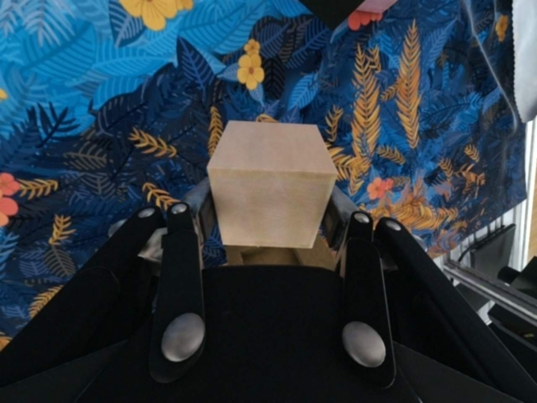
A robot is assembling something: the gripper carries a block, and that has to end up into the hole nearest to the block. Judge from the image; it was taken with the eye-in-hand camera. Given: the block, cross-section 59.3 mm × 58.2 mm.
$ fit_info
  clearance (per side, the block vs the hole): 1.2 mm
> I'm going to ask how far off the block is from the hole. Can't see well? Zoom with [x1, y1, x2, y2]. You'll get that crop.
[140, 80, 390, 330]
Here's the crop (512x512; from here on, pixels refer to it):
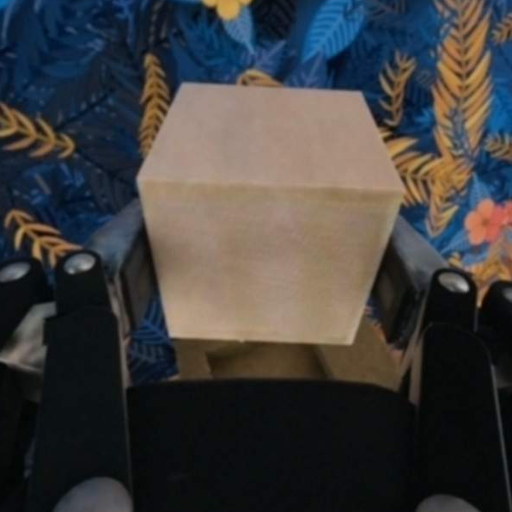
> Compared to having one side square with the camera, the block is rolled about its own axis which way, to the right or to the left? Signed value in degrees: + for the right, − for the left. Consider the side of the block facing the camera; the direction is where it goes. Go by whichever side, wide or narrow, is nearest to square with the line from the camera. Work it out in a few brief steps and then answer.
Across its leading end, its midline runs from (184, 272) to (340, 279)
Square to the camera, that would run from (184, 271) to (340, 281)
So it's rolled about 1° to the right
Answer: 1
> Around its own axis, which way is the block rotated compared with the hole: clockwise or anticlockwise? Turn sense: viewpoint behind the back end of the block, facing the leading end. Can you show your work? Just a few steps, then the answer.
Across its leading end, its midline runs from (184, 272) to (340, 279)
Matched to the hole, that would run from (184, 293) to (332, 261)
So it's rolled about 20° clockwise
Answer: Clockwise
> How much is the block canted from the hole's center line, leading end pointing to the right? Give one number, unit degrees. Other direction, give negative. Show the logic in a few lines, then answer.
Leading end at (262, 276)
50 mm back along its center line: (269, 158)
If it were straight, that would be at (248, 160)
The difference has a component of 21.0 px to the right
At about 3.45 px/mm, that's 21.0 / 3.45 = 6.1 mm
Its back end leans asin(6.1 / 50) = 7° that way, so its leading end points to the left
Answer: -7
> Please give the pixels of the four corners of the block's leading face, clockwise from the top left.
(195, 224), (331, 230), (352, 345), (168, 338)
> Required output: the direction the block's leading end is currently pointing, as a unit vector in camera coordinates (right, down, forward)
[-0.04, 0.74, 0.68]
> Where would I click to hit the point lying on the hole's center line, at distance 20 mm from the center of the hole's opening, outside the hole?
(271, 362)
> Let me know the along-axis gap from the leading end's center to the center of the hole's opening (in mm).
81.8 mm
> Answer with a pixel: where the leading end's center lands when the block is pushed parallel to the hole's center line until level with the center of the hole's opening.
(274, 380)
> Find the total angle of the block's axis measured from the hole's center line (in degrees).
7°
